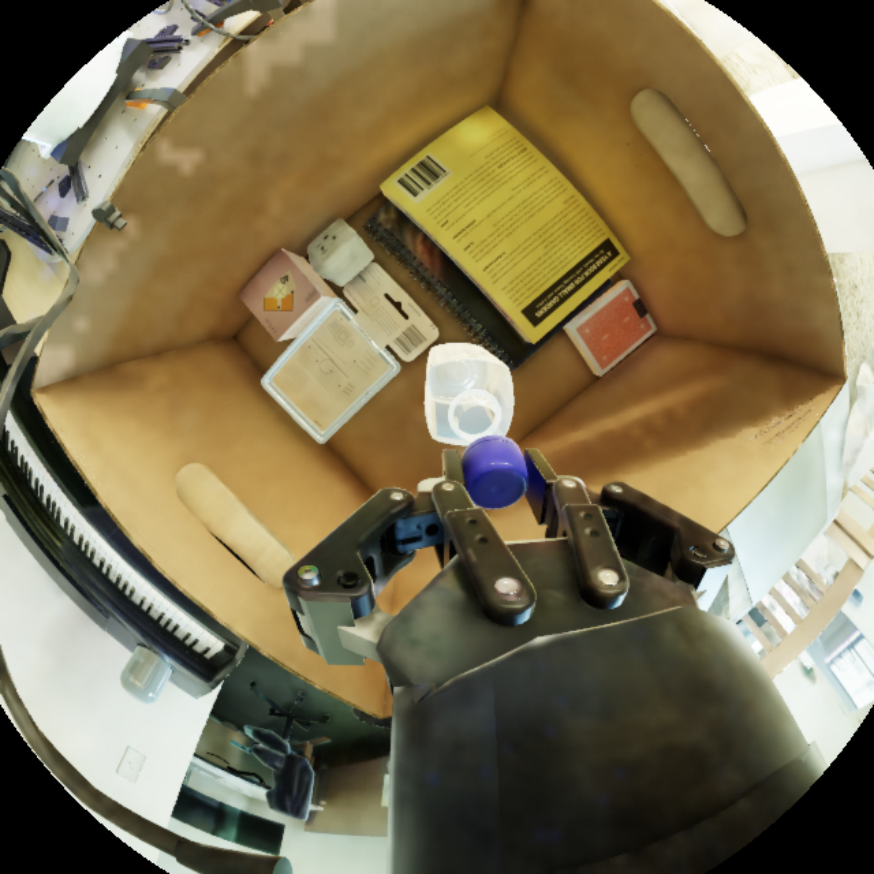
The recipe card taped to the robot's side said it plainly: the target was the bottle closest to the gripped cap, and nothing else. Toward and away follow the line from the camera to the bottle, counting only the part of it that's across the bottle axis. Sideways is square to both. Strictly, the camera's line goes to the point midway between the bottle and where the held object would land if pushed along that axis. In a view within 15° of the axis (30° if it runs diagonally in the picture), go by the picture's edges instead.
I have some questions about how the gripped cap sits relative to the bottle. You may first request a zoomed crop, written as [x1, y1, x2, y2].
[400, 380, 540, 520]
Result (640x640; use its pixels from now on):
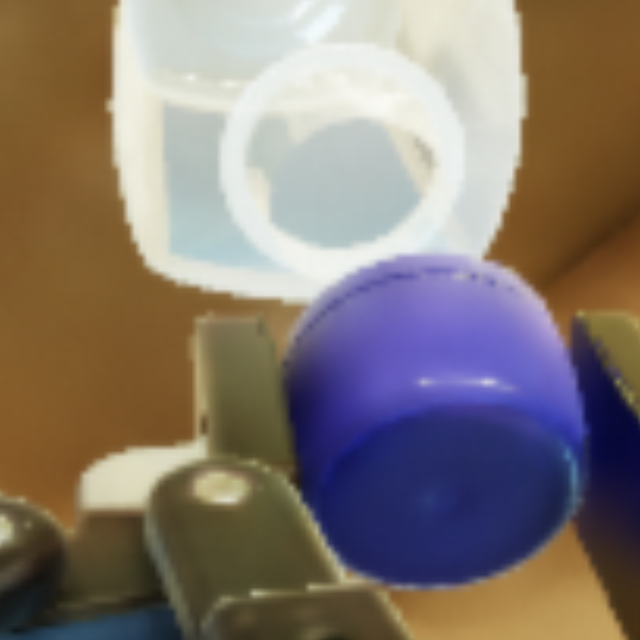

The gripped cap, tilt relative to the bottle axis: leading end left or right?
Right

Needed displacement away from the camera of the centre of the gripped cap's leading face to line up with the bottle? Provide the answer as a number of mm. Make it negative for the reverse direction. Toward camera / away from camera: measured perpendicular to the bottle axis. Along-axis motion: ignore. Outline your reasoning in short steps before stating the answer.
Leading end at (418, 359), bottle at (359, 205)
Gap along the axis ≈ 31.5 mm
Pushed straight on, it lands at (379, 259)
Its miss has a component of 57.0 px farther from the camera
Scale that way ≈ 7.39 px/mm
Offset = 57.0 / 7.39 = 7.7 mm
=> -7.7

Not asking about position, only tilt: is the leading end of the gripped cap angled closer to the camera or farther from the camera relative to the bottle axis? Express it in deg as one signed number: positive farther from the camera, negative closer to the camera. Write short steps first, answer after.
Leading end at (418, 359)
20 mm back along its center line: (443, 485)
If it were straight, that would be at (450, 442)
The difference has a component of 40.9 px farther from the camera
At about 8.76 px/mm, that's 40.9 / 8.76 = 4.7 mm
Its rear end leans asin(4.7 / 20) = 14° that way, so its leading end points closer to the camera
=> -14
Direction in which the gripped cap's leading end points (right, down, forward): [-0.01, -0.58, 0.82]
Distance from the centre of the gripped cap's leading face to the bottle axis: 7.7 mm
